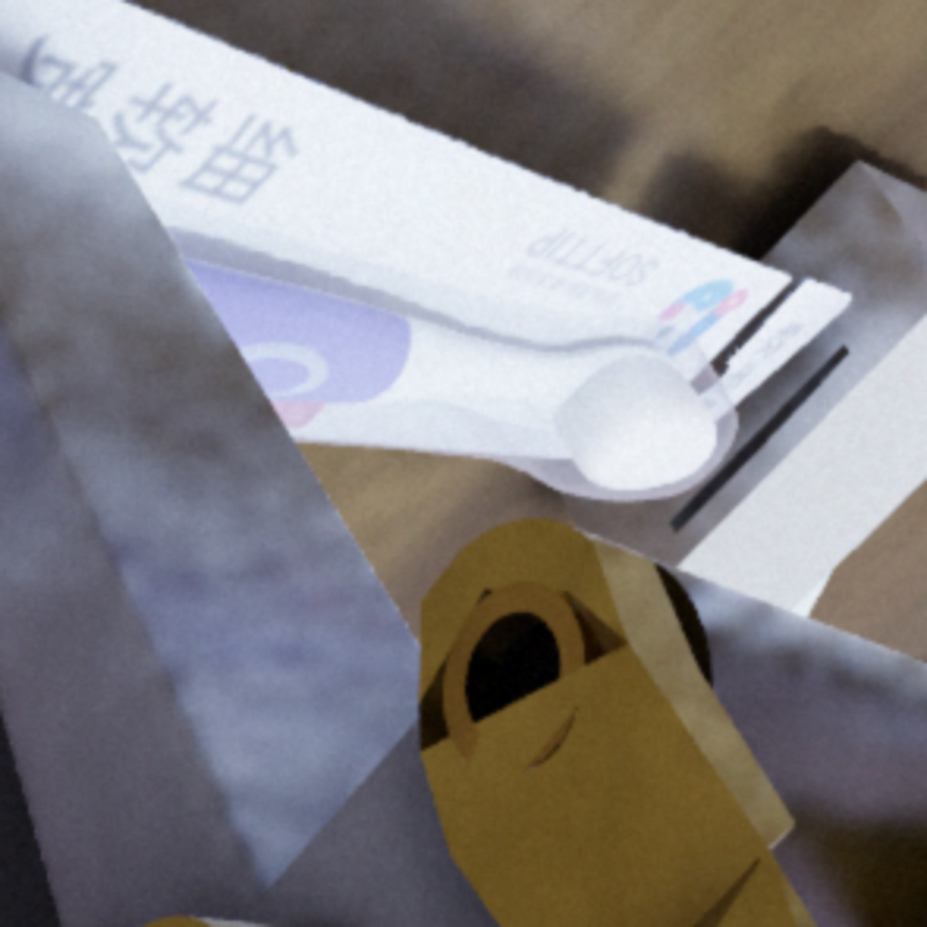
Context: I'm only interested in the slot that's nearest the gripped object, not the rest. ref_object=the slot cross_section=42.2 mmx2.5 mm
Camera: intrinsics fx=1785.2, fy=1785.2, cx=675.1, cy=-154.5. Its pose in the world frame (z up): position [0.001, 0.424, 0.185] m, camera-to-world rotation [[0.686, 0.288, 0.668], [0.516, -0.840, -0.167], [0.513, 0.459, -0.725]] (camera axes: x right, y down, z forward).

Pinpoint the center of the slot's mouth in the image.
(758, 439)

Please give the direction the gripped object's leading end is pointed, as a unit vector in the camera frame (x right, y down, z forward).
[0.42, 0.34, 0.84]

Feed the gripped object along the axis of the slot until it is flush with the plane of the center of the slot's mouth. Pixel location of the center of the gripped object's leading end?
(772, 383)

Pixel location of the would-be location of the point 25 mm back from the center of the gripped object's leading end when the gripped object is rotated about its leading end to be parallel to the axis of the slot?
(663, 349)

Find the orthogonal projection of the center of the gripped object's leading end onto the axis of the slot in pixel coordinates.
(746, 436)

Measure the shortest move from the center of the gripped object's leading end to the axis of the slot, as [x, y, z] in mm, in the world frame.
[-1.0, -7.7, 4.4]

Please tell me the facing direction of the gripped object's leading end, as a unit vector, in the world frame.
[0.95, -0.22, -0.24]

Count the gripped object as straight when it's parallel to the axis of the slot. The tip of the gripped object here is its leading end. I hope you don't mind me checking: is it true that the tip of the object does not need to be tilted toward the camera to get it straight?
No

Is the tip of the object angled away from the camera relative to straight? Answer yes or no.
yes

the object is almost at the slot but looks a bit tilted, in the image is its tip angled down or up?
its tip is angled up.

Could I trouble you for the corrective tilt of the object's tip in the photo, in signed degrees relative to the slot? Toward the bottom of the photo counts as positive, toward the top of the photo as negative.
+2°

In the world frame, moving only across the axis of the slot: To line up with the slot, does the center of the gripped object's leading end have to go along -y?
yes

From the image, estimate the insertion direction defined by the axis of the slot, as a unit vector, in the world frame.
[0.99, -0.12, 0.00]

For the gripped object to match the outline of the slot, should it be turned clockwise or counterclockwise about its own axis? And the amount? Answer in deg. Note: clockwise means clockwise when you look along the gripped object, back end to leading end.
counterclockwise, 1°

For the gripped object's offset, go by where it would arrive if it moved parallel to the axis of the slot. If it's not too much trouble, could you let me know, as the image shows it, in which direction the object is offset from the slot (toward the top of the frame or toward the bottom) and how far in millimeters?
Toward the top of the frame, 8.9 mm
